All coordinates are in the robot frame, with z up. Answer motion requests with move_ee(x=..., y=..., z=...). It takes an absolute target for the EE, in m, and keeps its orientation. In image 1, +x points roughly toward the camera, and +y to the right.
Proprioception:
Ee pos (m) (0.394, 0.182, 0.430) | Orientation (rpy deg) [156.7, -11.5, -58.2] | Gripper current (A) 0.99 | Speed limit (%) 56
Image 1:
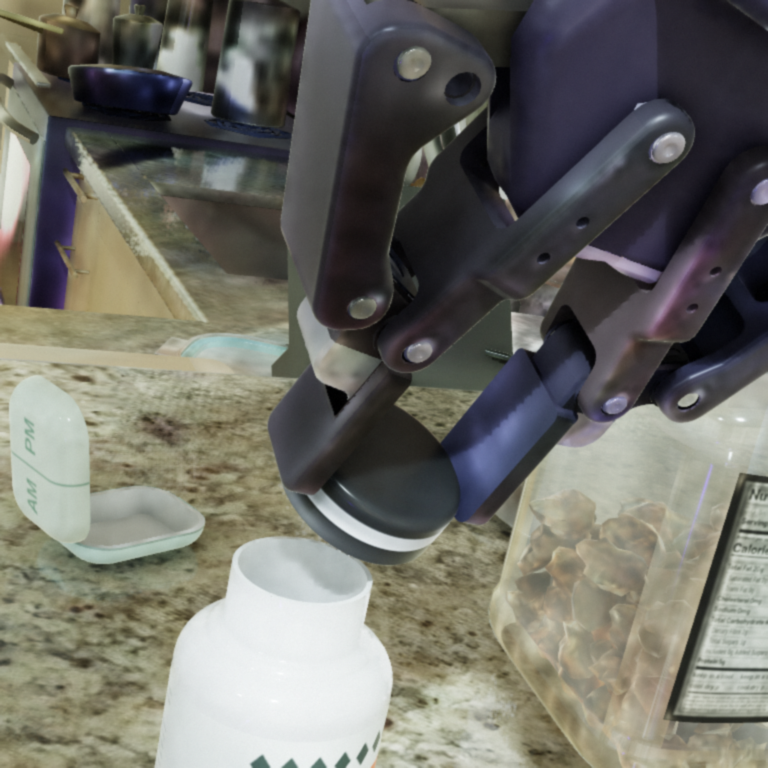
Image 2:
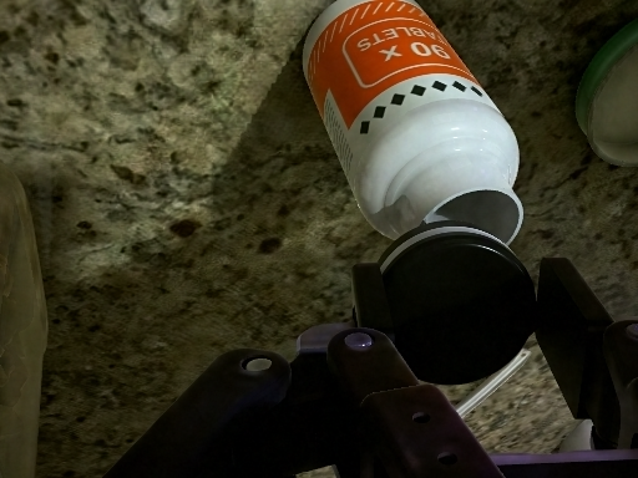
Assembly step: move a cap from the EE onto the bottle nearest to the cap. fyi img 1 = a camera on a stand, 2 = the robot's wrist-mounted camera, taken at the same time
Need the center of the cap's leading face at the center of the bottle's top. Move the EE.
move_ee(x=0.405, y=0.174, z=0.414)

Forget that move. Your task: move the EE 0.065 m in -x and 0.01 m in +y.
move_ee(x=0.329, y=0.192, z=0.430)
